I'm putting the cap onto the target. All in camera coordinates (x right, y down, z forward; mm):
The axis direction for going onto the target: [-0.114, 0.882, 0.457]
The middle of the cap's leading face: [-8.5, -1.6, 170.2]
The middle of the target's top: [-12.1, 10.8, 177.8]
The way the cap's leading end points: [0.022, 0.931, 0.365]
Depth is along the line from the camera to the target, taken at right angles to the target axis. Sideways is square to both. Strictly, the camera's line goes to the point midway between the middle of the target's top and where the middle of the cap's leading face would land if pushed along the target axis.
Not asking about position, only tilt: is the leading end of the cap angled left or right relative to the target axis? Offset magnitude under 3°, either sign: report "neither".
Right
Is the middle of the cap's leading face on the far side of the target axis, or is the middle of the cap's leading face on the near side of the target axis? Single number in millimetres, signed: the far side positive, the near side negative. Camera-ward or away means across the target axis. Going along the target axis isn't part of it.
-1.0
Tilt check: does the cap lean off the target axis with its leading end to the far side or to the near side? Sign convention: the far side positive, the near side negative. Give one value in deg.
-6
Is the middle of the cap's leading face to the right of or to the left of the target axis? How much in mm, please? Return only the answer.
1.9 mm right
